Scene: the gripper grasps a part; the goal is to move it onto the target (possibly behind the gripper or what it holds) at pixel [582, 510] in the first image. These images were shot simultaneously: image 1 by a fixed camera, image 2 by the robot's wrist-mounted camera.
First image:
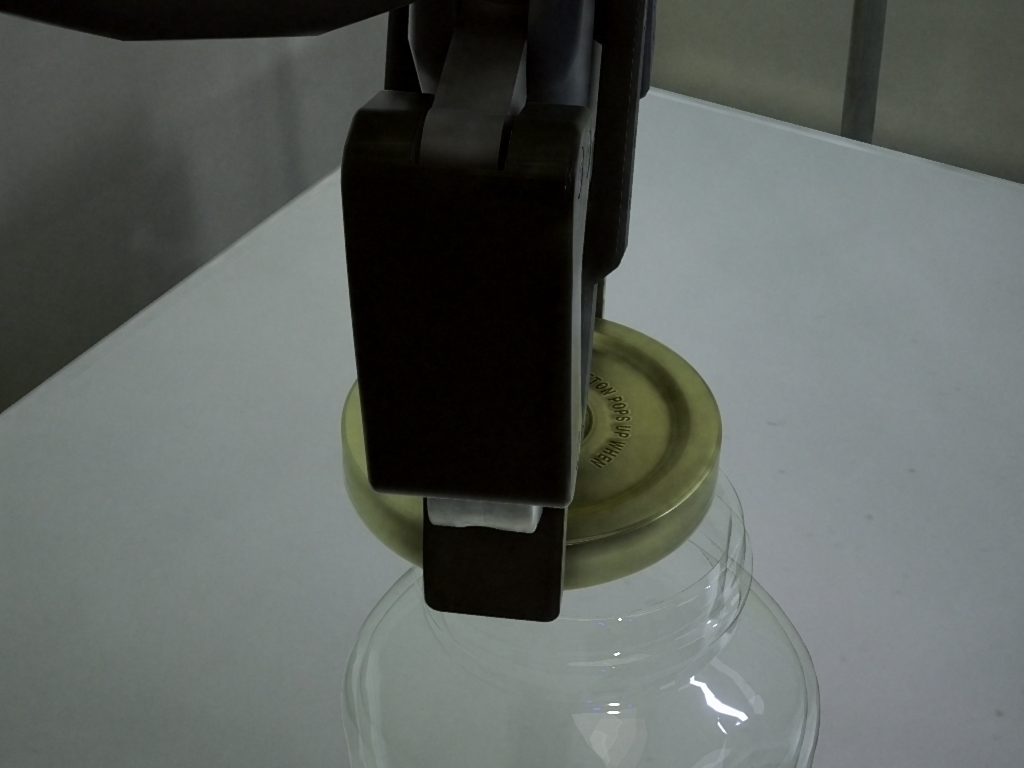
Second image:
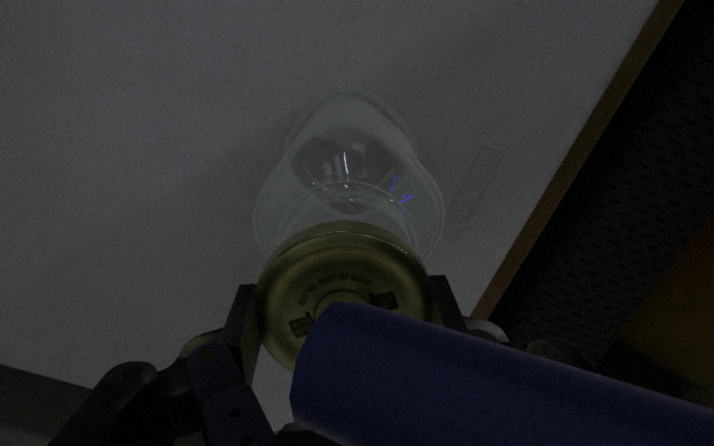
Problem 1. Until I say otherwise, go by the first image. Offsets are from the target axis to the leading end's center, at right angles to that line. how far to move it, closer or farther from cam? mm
closer, 2.1 mm

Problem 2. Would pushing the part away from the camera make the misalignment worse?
Yes

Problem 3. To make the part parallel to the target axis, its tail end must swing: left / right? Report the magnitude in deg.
1° left

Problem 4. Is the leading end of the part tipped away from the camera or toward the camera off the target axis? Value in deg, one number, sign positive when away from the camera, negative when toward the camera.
1
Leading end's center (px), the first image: [530, 464]
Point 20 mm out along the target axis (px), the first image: [584, 420]
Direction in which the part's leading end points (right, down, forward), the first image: [-0.01, 0.80, 0.61]
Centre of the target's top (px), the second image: [346, 265]
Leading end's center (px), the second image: [344, 298]
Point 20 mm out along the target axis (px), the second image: [345, 293]
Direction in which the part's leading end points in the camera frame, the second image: [-0.03, -0.39, 0.92]
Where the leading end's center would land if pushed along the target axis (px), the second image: [344, 286]
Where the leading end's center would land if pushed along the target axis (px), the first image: [530, 502]
